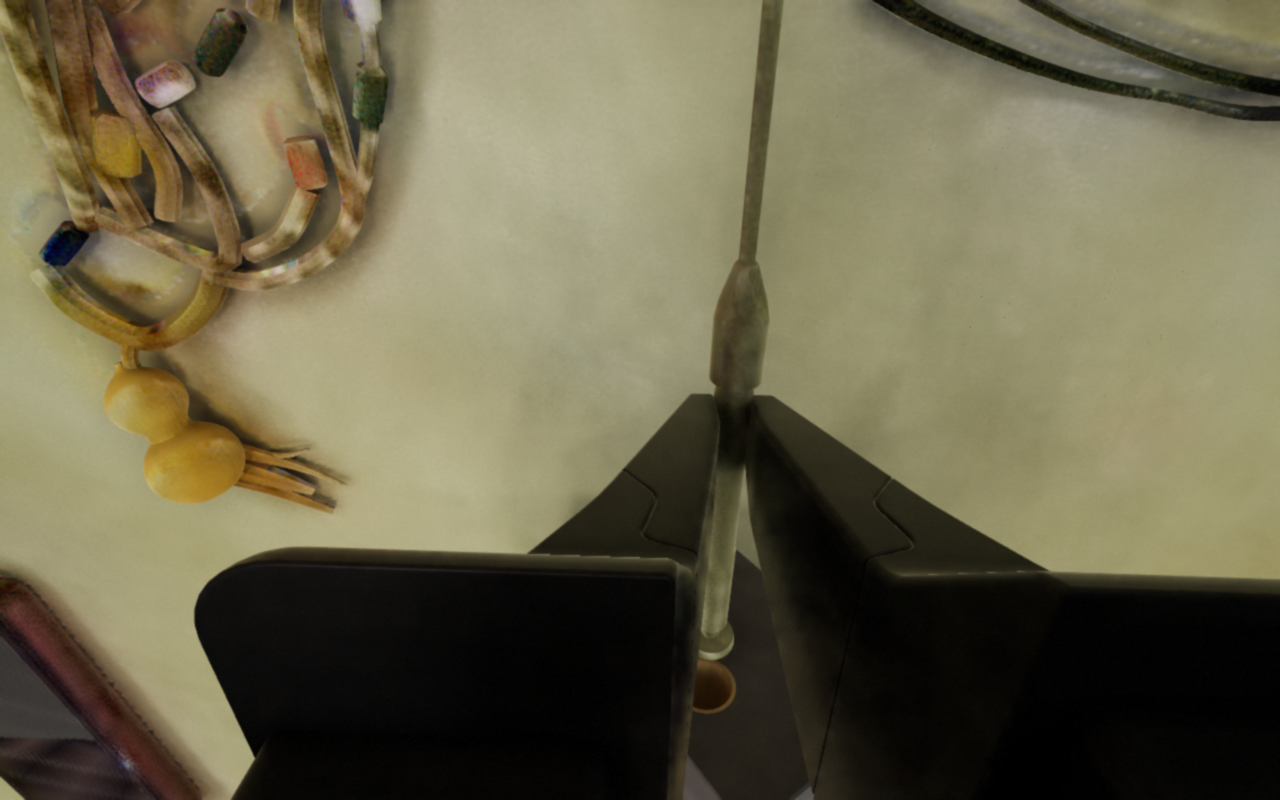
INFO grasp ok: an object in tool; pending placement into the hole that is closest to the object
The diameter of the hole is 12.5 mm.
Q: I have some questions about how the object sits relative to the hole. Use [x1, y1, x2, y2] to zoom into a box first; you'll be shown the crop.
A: [570, 470, 830, 730]
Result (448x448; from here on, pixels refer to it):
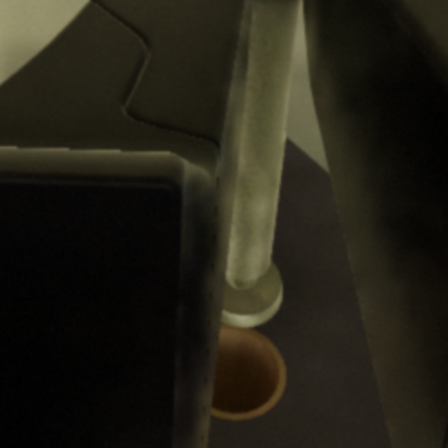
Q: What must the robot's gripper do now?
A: Tilt the object's back end 4.7 degrees farther from the camera, pivoting on its leading end. Move the object 1.5 mm closer to the camera. Then guide it straight in.
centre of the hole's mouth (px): (232, 369)
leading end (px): (239, 297)
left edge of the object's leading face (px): (199, 292)
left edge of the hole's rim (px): (184, 362)
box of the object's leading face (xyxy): [199, 263, 279, 334]
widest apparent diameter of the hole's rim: 96 px
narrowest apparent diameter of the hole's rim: 83 px
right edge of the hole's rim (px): (279, 376)
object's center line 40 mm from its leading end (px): (261, 75)
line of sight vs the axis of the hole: 35.9 degrees
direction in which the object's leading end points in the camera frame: [0.00, 0.82, 0.57]
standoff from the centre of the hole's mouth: 12.5 mm
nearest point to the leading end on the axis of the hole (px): (237, 307)
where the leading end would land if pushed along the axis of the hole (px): (233, 359)
